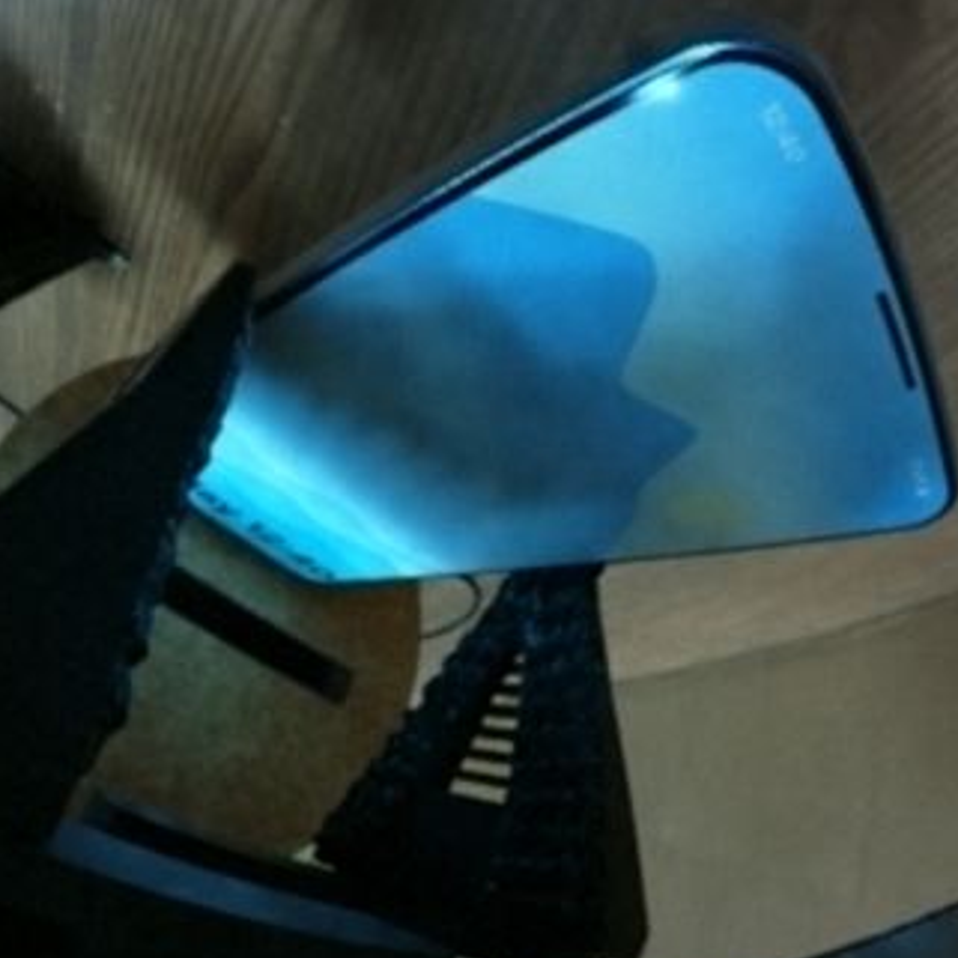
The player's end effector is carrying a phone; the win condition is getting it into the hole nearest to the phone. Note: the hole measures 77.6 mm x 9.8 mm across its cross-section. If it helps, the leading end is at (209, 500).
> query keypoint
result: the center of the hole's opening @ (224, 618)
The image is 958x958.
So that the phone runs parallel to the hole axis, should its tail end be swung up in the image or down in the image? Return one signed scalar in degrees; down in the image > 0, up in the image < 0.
-1.1
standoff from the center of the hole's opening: 3 mm
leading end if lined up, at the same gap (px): (229, 618)
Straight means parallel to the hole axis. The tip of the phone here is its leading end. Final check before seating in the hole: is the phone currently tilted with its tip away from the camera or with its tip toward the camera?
It is tilted with its tip 1.7° away from the camera.
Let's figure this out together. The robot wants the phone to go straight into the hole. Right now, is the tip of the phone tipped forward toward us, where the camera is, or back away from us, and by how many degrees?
Back away from us, 1.7 degrees.
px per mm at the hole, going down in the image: 3.8
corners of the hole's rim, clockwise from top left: (110, 524), (335, 664), (323, 694), (92, 558)
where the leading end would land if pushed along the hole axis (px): (204, 501)
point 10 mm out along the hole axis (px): (244, 618)
